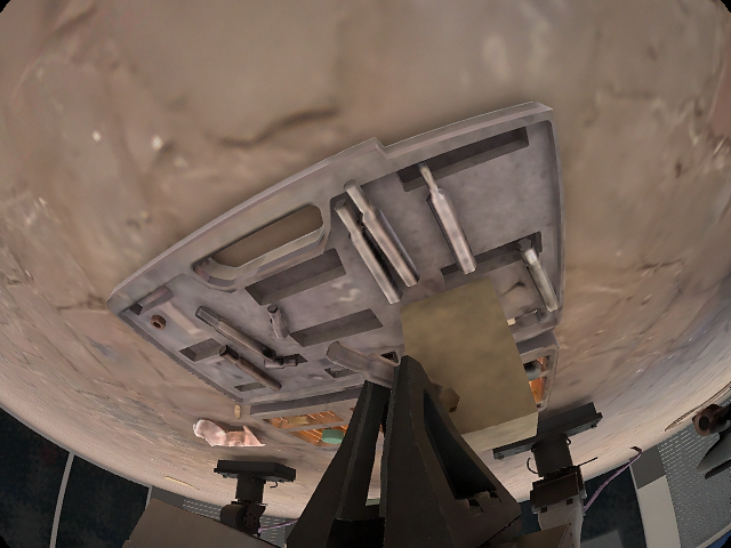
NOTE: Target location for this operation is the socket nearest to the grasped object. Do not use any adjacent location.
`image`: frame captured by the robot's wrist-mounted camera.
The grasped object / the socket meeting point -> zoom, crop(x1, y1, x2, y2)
crop(370, 360, 490, 480)
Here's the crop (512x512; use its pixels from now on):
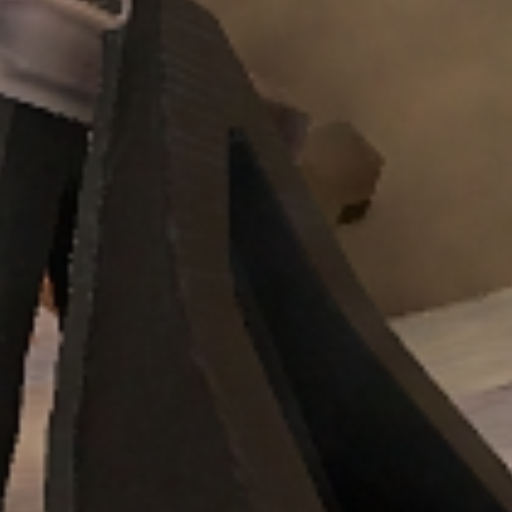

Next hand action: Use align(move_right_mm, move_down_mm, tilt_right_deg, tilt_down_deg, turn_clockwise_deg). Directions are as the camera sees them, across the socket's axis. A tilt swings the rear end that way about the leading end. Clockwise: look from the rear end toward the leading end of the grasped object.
align(4.6, 5.6, 13, -7, 0)

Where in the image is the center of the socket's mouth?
[324, 176]

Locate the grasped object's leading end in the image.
[275, 134]

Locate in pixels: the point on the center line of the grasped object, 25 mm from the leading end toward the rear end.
[166, 94]

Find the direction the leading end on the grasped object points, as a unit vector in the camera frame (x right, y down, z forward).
[0.64, 0.46, 0.62]

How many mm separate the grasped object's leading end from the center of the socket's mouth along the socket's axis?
3.5 mm

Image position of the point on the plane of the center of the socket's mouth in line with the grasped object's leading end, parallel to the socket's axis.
[282, 144]

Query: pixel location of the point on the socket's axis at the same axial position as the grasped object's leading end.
[317, 167]
